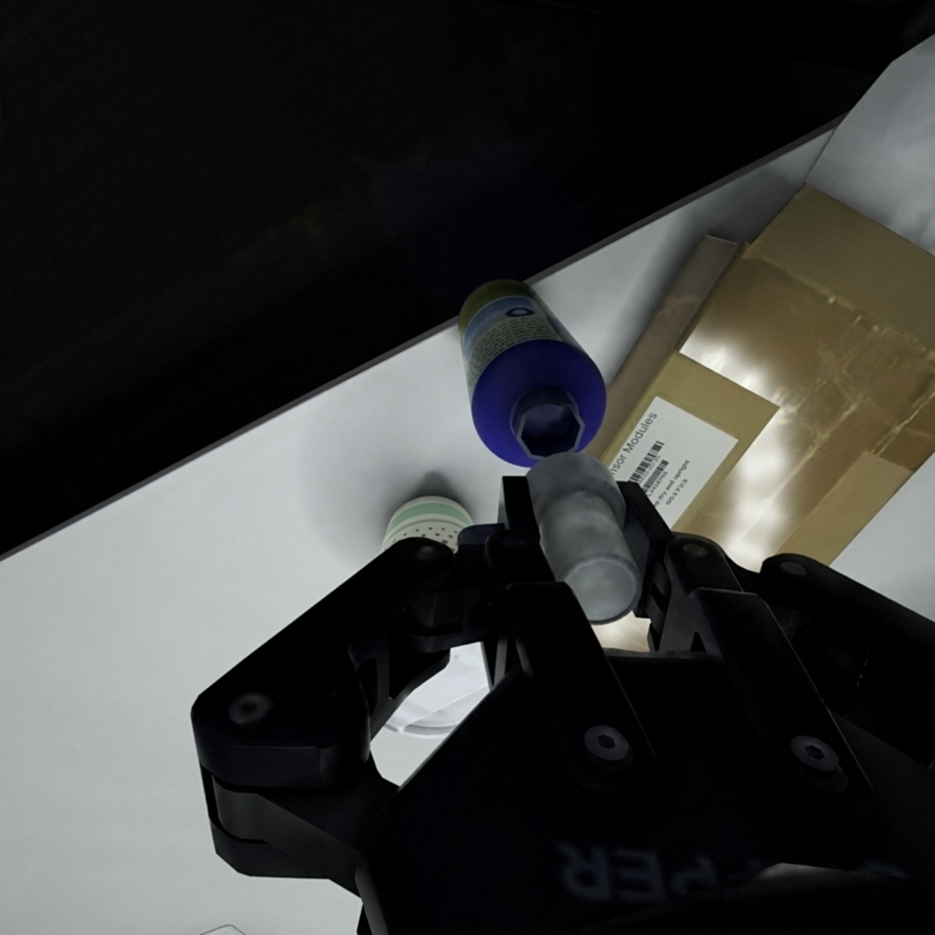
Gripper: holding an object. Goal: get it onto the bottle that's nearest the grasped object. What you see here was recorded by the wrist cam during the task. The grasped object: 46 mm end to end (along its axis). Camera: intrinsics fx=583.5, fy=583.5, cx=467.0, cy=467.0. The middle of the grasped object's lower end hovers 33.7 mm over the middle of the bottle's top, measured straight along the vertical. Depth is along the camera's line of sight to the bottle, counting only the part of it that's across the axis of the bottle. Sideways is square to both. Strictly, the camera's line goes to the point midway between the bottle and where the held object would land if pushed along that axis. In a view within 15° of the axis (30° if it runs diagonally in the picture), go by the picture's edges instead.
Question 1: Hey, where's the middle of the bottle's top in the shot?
[550, 431]

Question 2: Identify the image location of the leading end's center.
[566, 497]

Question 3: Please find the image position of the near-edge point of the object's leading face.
[548, 455]

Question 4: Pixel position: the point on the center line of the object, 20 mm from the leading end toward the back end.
[579, 532]

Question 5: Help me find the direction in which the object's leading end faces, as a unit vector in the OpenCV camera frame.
[-0.01, -0.41, 0.91]

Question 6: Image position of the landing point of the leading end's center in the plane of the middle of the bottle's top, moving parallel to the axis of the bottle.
[545, 447]

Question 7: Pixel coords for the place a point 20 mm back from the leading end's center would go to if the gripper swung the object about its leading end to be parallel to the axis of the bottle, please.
[583, 536]

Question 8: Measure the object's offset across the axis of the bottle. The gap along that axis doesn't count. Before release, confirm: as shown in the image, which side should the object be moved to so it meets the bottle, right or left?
Right

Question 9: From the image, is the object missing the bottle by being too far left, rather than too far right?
Yes

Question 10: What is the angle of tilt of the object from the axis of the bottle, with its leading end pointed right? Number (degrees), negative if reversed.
2

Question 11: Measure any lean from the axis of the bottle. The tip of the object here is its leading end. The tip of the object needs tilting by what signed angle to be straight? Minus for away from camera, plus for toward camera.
+4°

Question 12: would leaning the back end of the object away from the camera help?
yes

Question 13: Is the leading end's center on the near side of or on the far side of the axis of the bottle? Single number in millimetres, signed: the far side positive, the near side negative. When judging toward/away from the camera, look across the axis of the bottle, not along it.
5

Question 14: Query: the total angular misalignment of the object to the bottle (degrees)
5 degrees
